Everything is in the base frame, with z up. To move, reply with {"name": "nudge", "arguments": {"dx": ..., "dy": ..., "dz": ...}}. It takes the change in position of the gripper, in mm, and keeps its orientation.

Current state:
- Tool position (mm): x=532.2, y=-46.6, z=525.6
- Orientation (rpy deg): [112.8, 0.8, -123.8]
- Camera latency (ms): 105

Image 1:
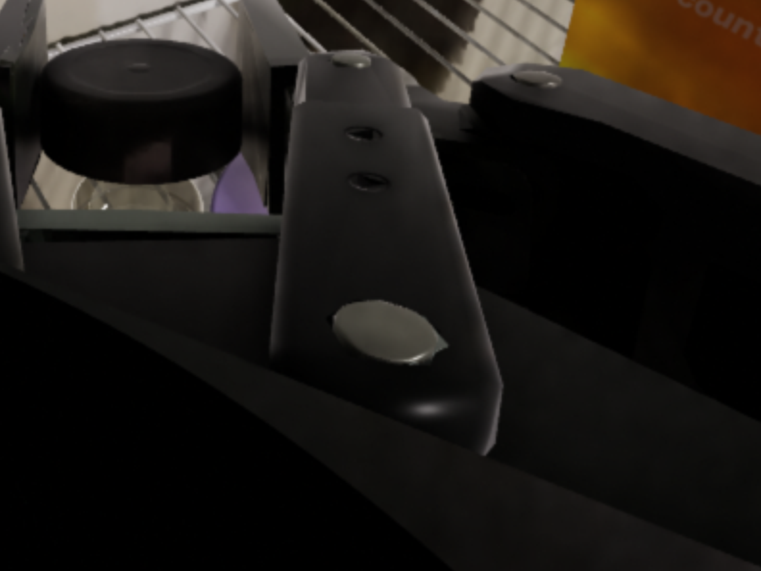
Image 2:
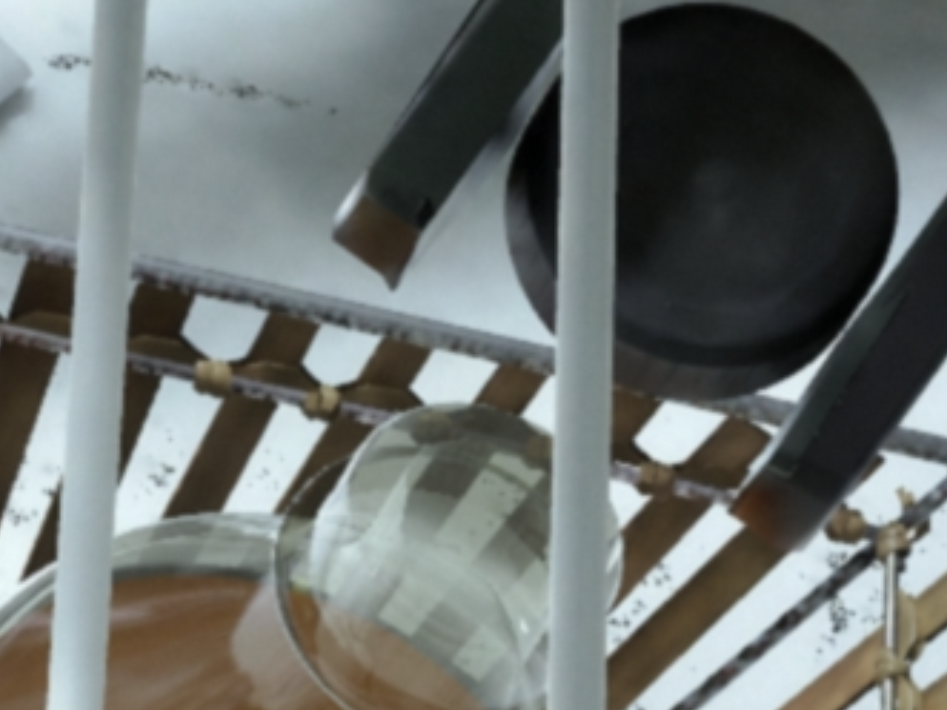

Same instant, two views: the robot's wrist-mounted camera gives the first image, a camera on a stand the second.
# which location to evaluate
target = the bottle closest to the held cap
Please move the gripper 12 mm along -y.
{"name": "nudge", "arguments": {"dx": 0.0, "dy": -12.0, "dz": 0.0}}
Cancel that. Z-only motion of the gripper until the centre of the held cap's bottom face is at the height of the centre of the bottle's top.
{"name": "nudge", "arguments": {"dx": 0.0, "dy": 0.0, "dz": -30.8}}
